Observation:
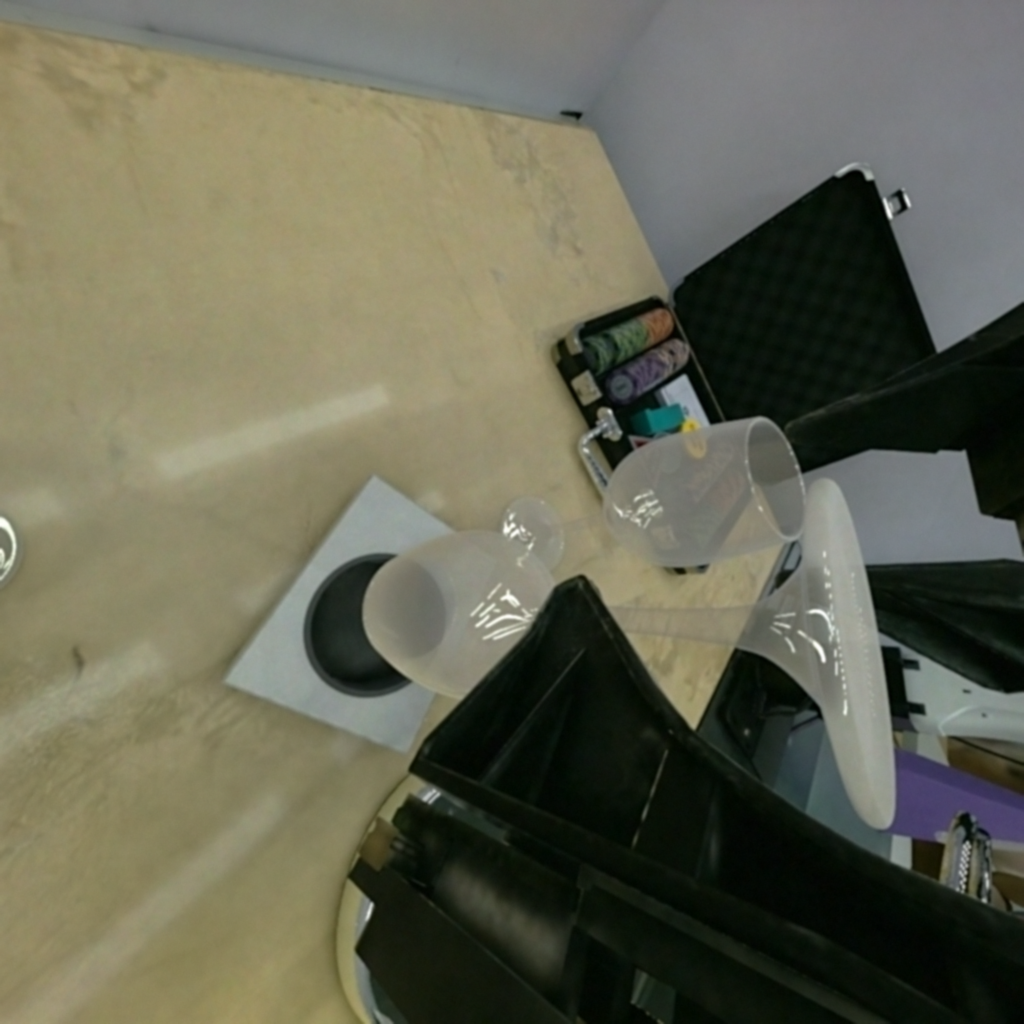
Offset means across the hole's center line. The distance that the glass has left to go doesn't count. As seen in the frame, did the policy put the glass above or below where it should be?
Above
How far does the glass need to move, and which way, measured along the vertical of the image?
10 mm toward the bottom
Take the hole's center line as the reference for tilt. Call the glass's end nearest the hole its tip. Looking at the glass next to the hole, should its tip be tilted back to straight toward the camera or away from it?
Its tip should be tilted back away from the camera.
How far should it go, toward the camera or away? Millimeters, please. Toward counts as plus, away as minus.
+15 mm
